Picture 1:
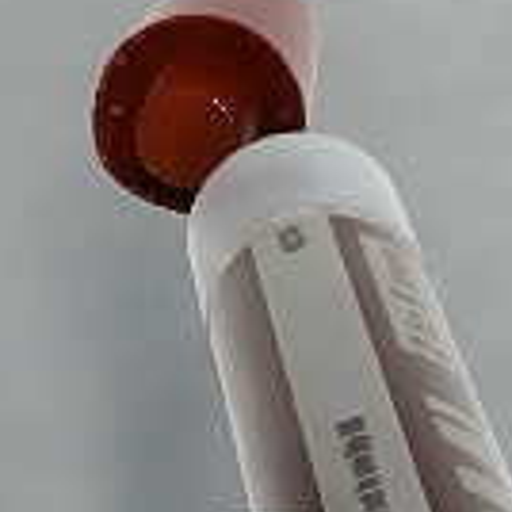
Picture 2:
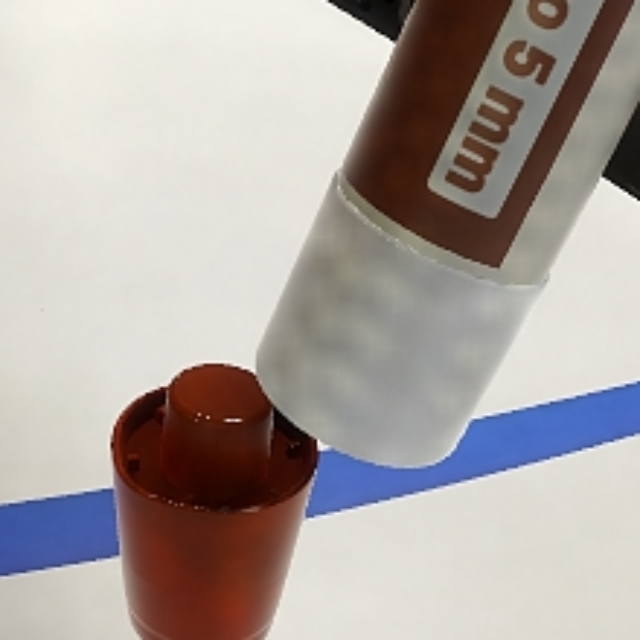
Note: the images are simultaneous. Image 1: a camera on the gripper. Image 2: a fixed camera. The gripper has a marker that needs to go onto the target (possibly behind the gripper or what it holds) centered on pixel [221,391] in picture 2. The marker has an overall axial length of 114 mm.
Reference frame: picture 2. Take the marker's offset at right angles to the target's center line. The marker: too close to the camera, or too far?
Too close
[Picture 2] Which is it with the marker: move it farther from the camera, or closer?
Move it farther from the camera, 3 mm.
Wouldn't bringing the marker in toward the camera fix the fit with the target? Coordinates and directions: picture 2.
No
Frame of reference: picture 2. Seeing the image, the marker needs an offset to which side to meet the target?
The left
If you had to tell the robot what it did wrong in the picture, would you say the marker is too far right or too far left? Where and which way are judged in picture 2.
I'd say it's too far right.
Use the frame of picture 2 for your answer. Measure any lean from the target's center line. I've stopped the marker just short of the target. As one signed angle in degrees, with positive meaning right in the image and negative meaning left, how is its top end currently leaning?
14°
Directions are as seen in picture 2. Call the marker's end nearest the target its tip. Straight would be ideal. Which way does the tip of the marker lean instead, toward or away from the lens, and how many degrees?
Toward the lens, 4°
